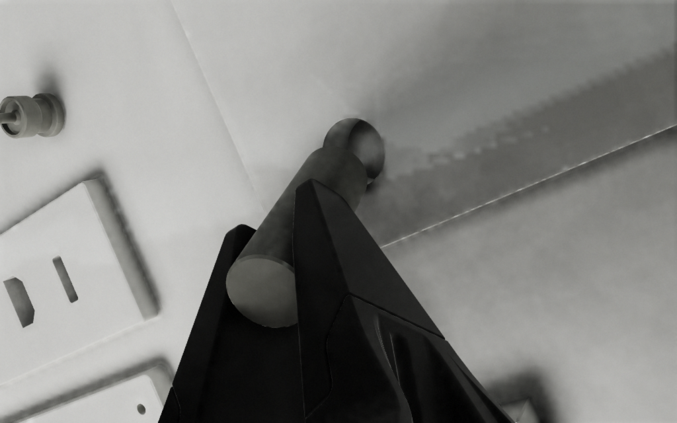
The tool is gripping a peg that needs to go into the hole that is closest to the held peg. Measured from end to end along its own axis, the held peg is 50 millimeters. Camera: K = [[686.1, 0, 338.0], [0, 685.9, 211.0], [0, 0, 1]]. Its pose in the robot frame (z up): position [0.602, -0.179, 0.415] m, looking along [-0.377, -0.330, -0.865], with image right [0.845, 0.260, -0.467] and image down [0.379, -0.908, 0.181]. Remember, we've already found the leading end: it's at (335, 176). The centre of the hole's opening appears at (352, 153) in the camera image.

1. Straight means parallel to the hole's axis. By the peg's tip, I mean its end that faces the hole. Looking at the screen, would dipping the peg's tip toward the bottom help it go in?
Yes
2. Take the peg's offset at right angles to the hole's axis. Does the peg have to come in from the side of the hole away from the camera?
Yes
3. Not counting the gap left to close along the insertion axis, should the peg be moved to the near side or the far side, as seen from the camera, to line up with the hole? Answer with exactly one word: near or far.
near
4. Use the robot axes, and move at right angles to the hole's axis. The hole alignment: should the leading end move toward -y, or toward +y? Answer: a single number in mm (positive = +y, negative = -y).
6
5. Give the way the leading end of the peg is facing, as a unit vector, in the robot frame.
[-0.29, 0.22, -0.93]
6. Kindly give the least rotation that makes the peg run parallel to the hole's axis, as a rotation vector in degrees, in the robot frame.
[-13, -17, 0]
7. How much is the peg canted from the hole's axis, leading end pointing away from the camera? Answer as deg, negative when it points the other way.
7
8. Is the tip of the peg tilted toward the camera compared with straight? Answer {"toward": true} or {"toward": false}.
{"toward": false}
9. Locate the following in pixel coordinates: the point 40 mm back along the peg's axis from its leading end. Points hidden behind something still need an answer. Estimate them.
(283, 265)
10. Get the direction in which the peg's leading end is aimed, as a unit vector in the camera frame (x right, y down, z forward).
[0.25, -0.47, 0.85]
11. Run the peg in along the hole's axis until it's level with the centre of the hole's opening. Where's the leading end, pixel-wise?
(343, 173)
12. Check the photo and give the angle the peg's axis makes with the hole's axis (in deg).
21 degrees
